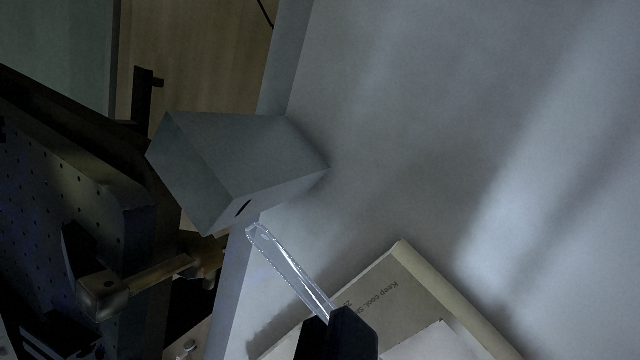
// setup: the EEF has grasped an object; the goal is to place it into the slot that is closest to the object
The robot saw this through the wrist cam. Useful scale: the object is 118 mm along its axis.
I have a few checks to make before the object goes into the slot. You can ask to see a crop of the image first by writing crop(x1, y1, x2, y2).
crop(150, 170, 320, 340)
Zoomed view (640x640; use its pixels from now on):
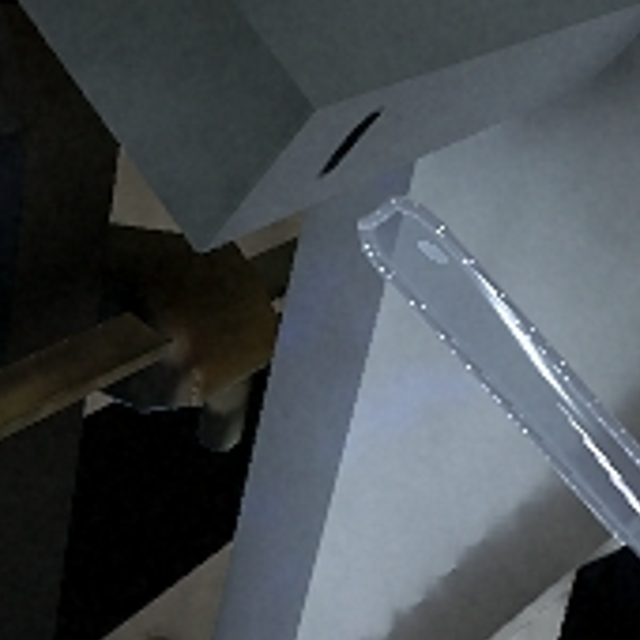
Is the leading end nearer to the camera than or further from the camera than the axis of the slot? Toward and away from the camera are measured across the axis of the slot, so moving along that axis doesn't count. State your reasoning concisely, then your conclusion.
Leading end at (373, 209), slot at (347, 144)
Gap along the axis ≈ 8.7 mm
Pushed straight in, it lands at (323, 142)
Its miss has a component of 15.6 px nearer to the camera
Scale that way ≈ 2.65 px/mm
Offset = 15.6 / 2.65 = 5.9 mm
So: Nearer
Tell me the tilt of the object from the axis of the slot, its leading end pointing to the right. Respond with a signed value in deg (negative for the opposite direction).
-4
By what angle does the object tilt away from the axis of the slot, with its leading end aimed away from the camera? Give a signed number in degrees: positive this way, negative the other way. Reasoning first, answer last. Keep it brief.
If it were straight, the object would be seen about 78° from end-on
It's seen about 97° from end-on
Its back end leans 97 - 78 = 19° further from the camera, so its leading end points nearer to the camera
So: -19
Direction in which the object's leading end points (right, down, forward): [-0.62, -0.77, -0.16]
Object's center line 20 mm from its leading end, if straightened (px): (495, 371)
